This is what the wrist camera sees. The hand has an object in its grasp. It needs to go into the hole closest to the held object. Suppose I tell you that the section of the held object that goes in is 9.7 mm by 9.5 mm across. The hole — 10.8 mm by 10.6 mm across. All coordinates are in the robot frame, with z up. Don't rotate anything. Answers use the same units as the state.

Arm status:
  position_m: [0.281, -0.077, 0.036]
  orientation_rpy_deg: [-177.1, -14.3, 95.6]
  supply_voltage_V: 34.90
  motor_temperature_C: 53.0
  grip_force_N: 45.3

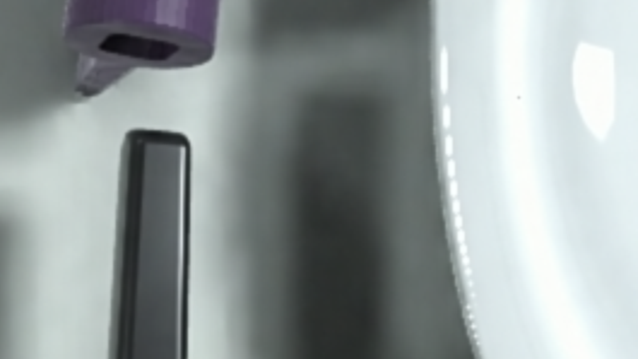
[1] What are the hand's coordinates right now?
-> [0.281, -0.077, 0.036]
